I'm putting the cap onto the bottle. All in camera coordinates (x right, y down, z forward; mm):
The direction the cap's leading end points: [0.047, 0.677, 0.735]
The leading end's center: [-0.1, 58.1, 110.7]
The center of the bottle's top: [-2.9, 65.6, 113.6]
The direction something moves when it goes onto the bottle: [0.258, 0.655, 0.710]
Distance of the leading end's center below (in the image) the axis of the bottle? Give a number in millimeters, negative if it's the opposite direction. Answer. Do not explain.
-3.5
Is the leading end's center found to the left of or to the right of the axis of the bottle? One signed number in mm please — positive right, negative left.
4.5
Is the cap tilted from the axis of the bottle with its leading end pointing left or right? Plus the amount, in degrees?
left, 12°
